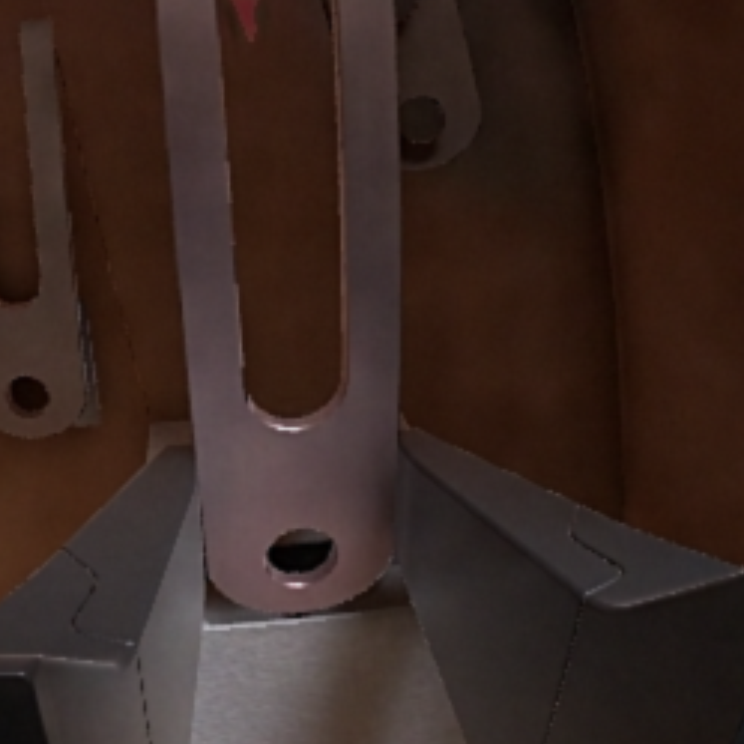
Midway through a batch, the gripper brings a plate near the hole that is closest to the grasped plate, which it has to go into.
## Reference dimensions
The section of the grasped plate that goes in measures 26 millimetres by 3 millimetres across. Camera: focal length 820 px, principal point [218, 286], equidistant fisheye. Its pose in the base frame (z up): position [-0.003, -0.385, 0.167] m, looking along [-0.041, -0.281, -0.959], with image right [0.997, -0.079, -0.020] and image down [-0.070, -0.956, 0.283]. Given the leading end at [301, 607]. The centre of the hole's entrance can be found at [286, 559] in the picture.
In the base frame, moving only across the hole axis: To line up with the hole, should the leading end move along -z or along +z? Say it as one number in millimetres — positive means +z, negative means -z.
-13.4
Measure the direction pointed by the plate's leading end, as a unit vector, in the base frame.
[-0.01, -1.00, -0.01]
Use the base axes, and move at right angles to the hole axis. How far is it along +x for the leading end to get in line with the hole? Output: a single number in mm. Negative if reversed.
-1.4
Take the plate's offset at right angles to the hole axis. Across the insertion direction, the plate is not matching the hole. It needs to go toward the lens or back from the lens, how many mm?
Back from the lens, 13.4 mm.
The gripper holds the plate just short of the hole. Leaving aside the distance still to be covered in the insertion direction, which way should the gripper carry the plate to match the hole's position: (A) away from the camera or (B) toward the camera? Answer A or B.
A
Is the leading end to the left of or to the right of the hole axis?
Right
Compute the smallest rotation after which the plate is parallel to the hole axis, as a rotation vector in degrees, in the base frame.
[-1, 0, 1]
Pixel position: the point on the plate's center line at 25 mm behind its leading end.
[297, 455]
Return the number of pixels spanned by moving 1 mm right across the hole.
6.4
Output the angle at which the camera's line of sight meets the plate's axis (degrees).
50
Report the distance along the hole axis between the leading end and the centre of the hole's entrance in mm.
0.9 mm
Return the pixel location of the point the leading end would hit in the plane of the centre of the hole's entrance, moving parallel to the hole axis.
[301, 612]
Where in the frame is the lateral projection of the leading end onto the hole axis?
[286, 554]
